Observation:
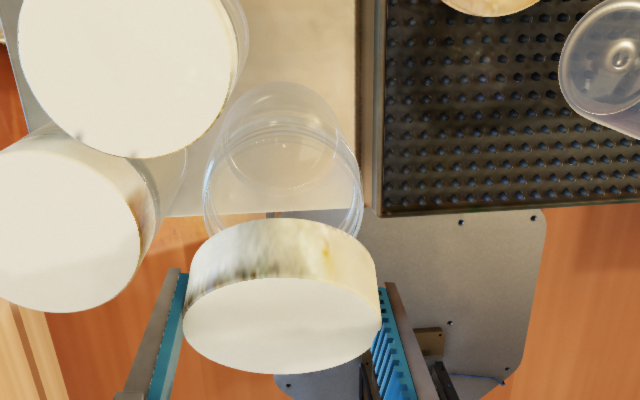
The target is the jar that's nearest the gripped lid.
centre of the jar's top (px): (284, 214)
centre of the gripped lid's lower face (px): (283, 277)
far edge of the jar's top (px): (285, 282)
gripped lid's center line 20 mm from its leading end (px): (282, 331)
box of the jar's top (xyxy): [204, 137, 363, 281]
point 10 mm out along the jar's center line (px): (284, 226)
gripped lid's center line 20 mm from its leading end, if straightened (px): (284, 313)
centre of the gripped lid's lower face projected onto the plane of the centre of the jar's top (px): (283, 256)
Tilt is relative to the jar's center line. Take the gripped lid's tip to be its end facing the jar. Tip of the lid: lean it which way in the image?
Left
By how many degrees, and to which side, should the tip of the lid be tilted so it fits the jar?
3° to the left
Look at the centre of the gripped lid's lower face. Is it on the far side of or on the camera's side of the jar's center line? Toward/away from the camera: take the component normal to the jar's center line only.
far side
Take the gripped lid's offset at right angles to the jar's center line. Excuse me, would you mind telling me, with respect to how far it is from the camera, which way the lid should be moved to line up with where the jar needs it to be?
Nearer the camera
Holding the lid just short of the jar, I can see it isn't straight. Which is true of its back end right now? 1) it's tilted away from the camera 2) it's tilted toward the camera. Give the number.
1
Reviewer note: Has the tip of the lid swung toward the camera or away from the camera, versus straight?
The tip has swung 24° toward the camera.
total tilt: 24°
